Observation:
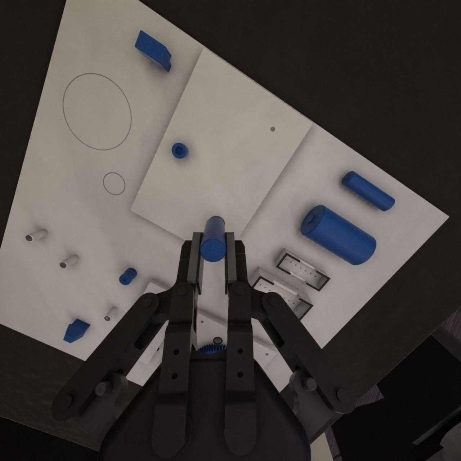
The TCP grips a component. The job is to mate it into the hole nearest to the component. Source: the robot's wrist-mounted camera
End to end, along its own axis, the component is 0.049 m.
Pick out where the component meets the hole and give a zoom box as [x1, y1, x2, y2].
[160, 190, 260, 290]
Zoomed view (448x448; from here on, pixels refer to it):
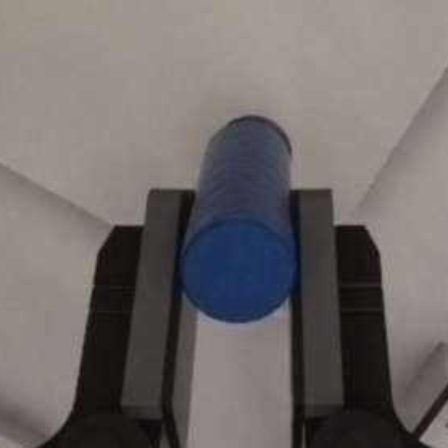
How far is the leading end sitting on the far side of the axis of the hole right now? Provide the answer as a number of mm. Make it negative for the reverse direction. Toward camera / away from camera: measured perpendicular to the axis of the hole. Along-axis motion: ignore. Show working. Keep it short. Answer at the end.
Leading end at (246, 161), hole at (252, 153)
Gap along the axis ≈ 30.2 mm
Pushed straight in, it lands at (261, 119)
Its miss has a component of 34.9 px to the near side
Scale that way ≈ 4.48 px/mm
Offset = 34.9 / 4.48 = 7.8 mm
So: -7.8
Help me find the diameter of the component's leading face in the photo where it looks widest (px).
87 px
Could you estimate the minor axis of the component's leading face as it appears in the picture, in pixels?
82 px
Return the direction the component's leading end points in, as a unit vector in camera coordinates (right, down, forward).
[-0.04, -0.33, 0.94]
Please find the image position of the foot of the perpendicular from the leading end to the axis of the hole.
(236, 200)
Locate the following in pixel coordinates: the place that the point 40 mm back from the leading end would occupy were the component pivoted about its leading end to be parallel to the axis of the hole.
(218, 243)
